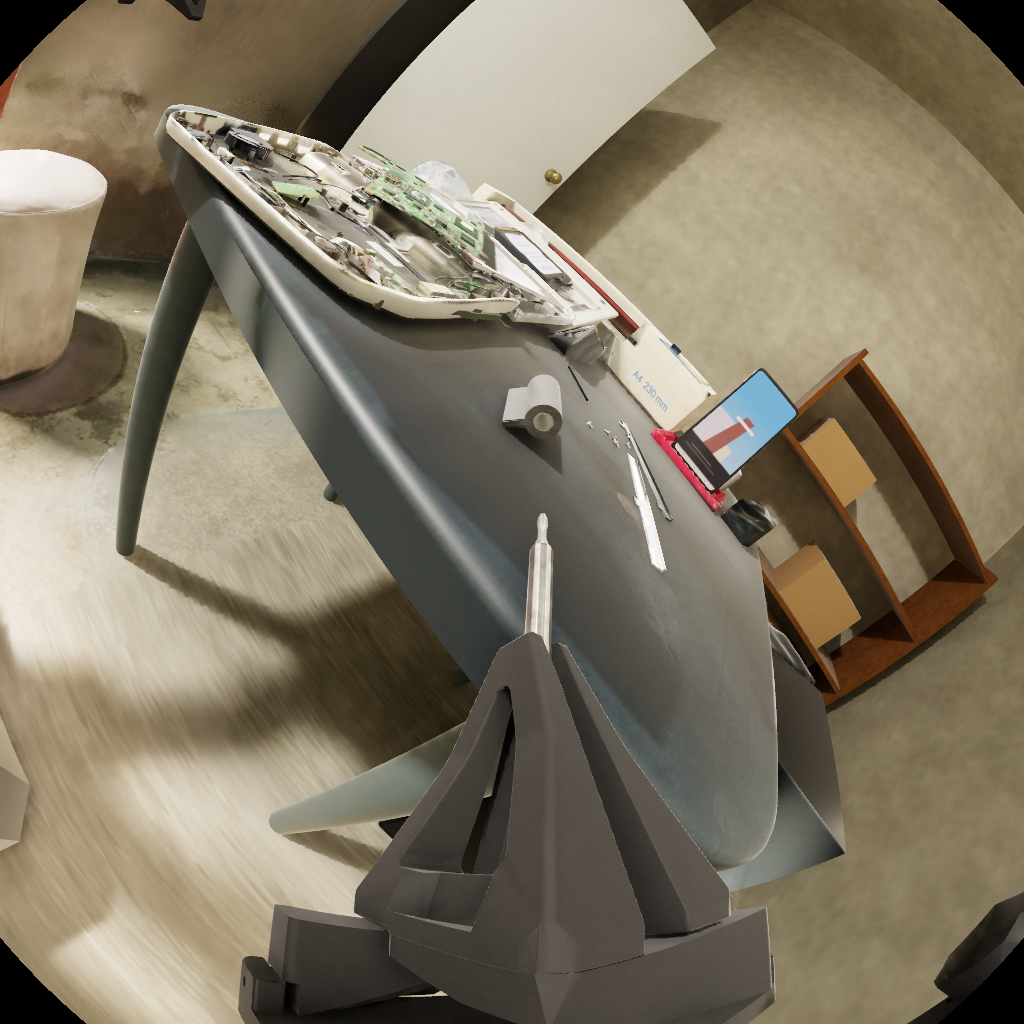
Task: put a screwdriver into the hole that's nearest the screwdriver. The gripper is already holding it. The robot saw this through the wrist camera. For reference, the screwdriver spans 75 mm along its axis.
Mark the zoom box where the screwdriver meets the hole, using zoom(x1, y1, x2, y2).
zoom(390, 350, 670, 630)
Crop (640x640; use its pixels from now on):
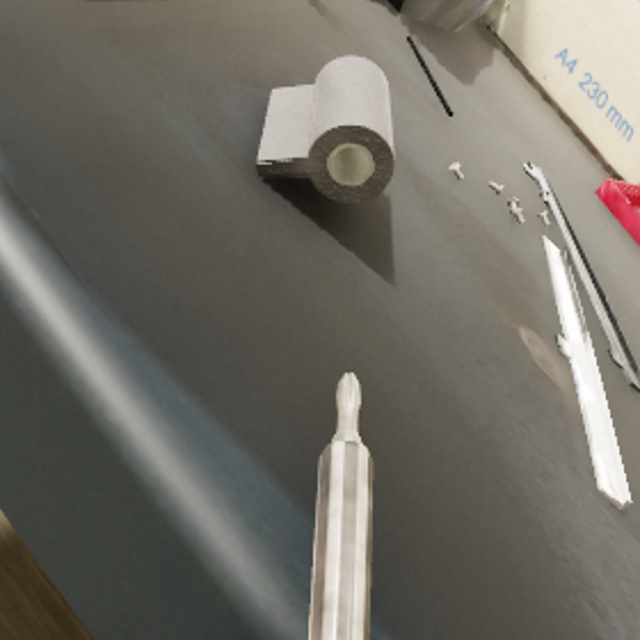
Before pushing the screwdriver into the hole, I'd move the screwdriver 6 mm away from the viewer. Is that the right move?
No. Tilt the screwdriver's back end 12° toward the viewer, pivoting on its leading end. Then make that move, and guide it straight in.
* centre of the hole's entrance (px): (350, 164)
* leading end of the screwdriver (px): (349, 375)
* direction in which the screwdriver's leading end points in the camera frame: [0.07, -0.74, 0.67]
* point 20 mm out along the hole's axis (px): (350, 205)
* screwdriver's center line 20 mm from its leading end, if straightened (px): (347, 467)
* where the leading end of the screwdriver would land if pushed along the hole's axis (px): (352, 137)
